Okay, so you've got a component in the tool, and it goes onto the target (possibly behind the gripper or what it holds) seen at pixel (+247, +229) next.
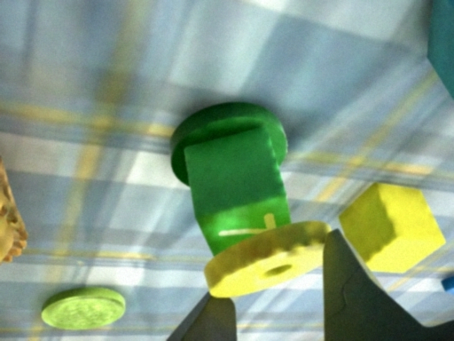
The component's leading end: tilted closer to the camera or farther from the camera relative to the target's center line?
Closer

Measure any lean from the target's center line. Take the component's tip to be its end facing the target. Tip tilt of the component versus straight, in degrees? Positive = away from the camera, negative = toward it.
-12°

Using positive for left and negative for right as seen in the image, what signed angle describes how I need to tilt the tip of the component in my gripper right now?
-7°

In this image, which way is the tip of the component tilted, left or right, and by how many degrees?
Left, 7 degrees

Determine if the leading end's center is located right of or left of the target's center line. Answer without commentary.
Right

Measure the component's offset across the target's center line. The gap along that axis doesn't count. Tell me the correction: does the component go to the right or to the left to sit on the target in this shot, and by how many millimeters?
To the left, 4.5 millimeters

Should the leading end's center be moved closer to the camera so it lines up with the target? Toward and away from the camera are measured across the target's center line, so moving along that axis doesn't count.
Yes

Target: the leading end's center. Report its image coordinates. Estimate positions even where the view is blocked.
(266, 250)

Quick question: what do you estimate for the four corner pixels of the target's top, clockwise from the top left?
(193, 218), (287, 194), (295, 239), (213, 259)

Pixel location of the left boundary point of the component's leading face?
(203, 272)

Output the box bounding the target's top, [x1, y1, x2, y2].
[193, 194, 295, 259]

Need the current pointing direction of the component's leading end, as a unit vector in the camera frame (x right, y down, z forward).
[-0.32, -0.86, 0.41]

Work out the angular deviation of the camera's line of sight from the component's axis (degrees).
76 degrees

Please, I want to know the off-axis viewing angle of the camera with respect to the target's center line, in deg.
60 degrees

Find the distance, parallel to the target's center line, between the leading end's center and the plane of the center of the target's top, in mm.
8.1 mm

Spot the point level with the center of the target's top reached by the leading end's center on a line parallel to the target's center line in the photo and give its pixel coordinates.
(261, 229)
